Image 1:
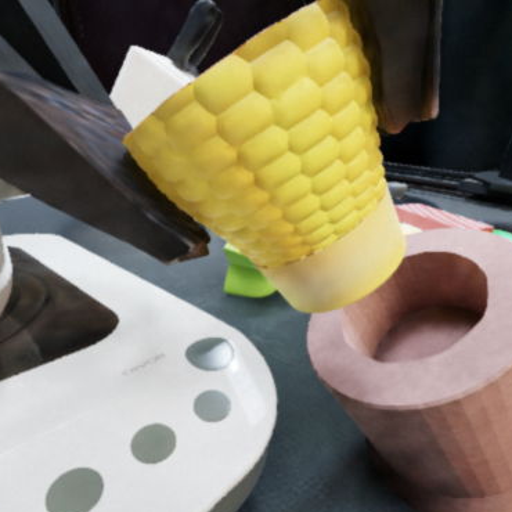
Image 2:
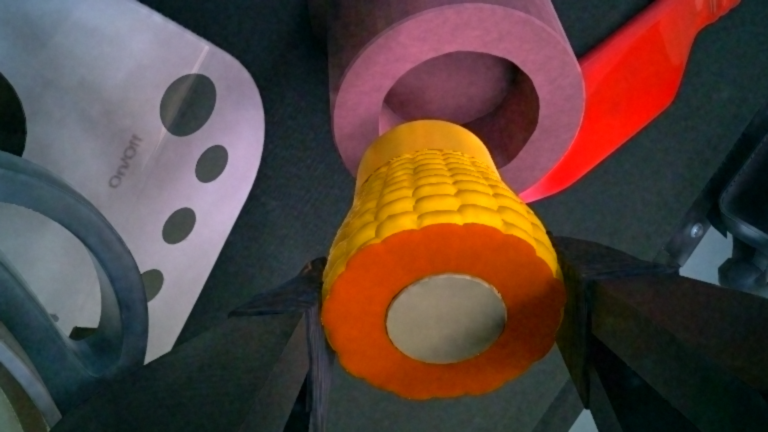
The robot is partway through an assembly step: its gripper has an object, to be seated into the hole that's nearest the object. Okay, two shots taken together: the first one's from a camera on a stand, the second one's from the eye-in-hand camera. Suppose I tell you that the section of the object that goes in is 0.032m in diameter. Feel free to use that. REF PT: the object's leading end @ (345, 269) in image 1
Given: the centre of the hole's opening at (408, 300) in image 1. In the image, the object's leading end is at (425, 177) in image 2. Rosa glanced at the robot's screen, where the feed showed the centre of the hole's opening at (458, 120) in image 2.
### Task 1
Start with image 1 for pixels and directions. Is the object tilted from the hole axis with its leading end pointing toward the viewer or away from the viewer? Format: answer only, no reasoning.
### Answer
Toward

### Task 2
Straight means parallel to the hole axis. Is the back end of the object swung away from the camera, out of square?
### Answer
Yes

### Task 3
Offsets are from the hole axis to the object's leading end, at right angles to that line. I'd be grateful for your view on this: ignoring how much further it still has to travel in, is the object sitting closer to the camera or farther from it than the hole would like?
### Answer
closer

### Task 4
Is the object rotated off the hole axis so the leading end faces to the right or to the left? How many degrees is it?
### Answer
1.3° right

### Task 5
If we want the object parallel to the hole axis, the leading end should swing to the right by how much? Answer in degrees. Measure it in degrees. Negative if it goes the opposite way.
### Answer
-1.3

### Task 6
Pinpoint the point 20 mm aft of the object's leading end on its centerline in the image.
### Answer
(293, 182)

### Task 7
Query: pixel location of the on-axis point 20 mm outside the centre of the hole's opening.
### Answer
(375, 230)

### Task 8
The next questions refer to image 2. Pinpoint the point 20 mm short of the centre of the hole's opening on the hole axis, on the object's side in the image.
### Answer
(473, 183)

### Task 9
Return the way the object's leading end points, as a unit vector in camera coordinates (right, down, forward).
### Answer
[-0.04, -0.60, 0.80]

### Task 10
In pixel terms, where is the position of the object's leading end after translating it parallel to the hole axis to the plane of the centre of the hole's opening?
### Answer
(416, 127)

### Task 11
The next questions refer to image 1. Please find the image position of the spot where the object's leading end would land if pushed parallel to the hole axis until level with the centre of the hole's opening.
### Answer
(374, 320)
